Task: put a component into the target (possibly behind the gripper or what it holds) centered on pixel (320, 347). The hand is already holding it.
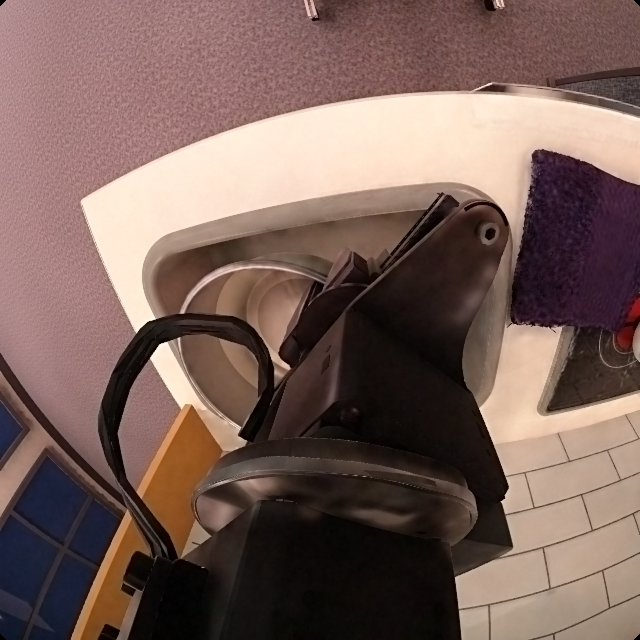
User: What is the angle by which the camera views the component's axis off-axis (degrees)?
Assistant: 35
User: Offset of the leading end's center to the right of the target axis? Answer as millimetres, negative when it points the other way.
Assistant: -12.3
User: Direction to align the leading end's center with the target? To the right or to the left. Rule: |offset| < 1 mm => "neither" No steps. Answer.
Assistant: Right
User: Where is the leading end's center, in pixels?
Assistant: (305,326)
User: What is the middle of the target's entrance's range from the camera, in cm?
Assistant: 20.1 cm
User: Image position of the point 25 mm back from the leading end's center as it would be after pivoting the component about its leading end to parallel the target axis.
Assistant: (297,351)
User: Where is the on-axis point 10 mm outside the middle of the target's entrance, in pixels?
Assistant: (317,356)
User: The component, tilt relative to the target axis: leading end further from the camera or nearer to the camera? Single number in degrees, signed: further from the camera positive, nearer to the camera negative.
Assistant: 1
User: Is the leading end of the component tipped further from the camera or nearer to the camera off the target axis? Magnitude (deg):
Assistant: 1° further
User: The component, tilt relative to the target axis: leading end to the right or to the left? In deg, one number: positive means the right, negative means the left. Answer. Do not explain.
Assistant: 5
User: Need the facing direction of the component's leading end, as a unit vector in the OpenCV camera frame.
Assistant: [0.22, -0.49, 0.84]
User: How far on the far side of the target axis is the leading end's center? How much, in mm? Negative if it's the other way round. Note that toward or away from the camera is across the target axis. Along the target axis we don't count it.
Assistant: -16.2
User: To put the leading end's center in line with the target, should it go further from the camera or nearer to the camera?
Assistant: Further
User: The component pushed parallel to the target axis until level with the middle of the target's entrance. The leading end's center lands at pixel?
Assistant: (306,322)
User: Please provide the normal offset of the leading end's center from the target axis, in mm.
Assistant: 20.3
